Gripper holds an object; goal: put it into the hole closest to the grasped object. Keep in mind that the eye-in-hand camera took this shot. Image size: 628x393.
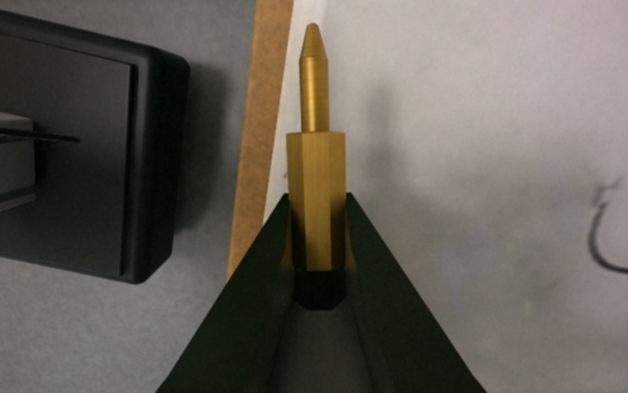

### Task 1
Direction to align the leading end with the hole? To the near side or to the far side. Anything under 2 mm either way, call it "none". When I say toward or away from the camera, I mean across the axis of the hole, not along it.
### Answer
near side
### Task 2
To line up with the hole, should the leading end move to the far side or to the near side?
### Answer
near side
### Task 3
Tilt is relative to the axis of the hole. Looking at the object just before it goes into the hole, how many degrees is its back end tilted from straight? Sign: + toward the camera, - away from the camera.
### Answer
-28°
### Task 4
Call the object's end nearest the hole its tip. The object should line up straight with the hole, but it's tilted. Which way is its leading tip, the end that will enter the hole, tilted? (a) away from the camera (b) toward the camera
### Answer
b
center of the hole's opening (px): (318, 283)
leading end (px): (319, 261)
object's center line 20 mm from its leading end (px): (316, 171)
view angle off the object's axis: 70 degrees
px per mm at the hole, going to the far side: 3.7
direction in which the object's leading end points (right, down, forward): [0.03, 0.99, 0.14]
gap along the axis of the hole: 4.0 mm
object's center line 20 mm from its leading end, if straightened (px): (317, 187)
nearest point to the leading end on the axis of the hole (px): (318, 271)
